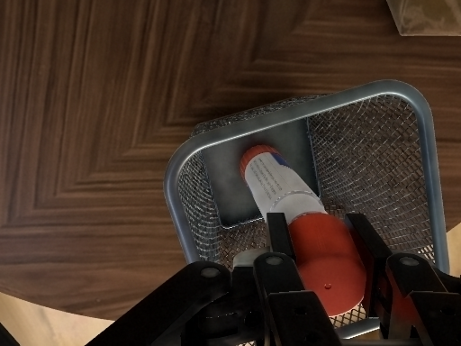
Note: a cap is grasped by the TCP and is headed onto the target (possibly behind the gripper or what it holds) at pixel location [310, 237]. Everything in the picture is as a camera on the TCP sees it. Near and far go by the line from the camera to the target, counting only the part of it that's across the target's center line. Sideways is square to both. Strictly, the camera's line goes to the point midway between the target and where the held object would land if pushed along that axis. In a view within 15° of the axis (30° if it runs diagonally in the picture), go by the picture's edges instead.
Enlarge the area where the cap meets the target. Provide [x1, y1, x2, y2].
[250, 200, 390, 340]
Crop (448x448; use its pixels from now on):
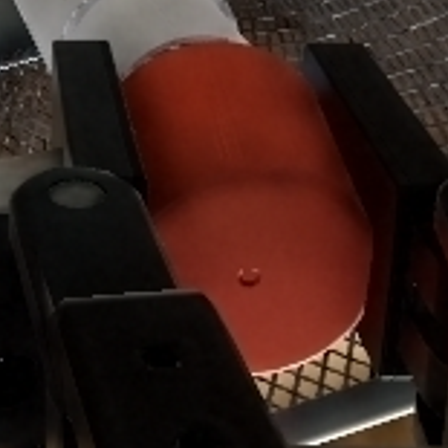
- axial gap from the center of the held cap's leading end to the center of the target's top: 7.8 mm
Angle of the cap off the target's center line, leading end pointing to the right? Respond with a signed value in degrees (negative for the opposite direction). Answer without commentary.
11
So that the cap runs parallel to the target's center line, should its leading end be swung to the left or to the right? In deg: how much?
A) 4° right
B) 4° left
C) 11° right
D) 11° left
D
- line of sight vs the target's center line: 32°
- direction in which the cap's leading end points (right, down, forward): [0.02, -0.39, 0.92]
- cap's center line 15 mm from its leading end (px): (231, 214)
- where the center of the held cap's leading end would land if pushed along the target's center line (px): (189, 110)
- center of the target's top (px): (192, 120)
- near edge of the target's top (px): (144, 52)
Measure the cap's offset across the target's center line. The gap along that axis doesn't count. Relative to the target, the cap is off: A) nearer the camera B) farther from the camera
A
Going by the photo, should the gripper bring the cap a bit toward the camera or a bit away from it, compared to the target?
A bit away from the camera, 1.5 mm.
